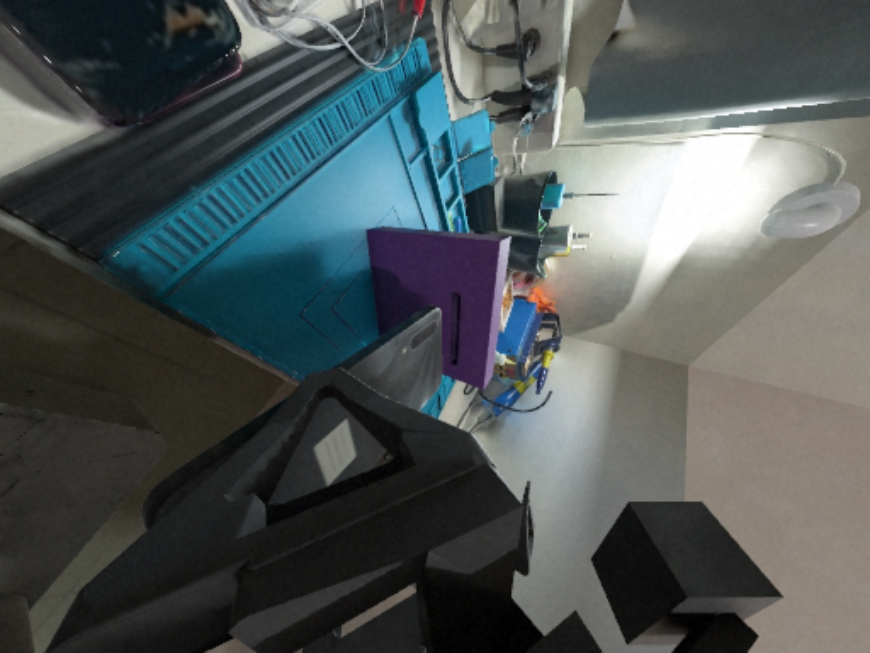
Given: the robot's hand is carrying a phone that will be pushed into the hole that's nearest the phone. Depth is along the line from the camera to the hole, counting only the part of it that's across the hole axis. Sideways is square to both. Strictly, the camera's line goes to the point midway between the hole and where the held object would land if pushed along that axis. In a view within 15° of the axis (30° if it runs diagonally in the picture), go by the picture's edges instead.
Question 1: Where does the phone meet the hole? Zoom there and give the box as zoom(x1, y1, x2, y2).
zoom(220, 260, 560, 600)
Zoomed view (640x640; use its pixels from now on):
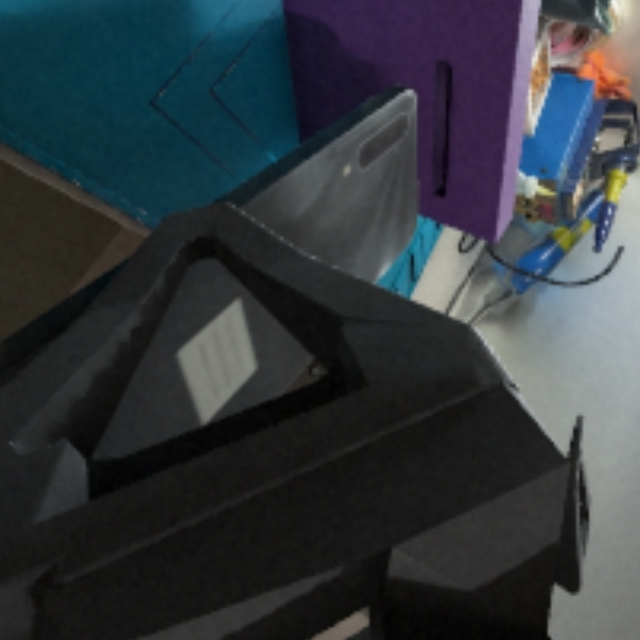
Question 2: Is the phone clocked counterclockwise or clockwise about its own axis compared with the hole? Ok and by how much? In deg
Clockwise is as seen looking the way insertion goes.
counterclockwise, 1°
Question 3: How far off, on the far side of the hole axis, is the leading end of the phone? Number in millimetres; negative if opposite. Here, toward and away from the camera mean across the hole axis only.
-8.1
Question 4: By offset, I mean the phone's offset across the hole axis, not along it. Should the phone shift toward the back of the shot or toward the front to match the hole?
Toward the back
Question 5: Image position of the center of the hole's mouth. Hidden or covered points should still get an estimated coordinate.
[441, 134]
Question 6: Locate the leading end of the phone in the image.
[411, 161]
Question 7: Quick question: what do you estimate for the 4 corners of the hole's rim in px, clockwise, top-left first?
[435, 58], [452, 62], [446, 199], [431, 194]
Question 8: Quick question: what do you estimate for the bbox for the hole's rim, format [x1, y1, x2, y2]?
[431, 58, 452, 199]
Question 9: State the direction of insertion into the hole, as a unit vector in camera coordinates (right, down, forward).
[0.52, -0.41, 0.75]
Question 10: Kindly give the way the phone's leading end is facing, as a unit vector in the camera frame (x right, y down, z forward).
[0.51, -0.41, 0.75]
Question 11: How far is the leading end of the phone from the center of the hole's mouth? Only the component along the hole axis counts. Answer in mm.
Unclear at this size: about 27 to 51 mm. A closer look would settle it.
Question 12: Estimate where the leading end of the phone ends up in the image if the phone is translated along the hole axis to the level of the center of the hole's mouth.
[451, 125]
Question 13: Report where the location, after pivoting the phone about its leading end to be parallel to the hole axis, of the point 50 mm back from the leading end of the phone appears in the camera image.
[337, 229]
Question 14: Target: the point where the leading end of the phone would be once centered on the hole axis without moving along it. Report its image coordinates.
[401, 170]
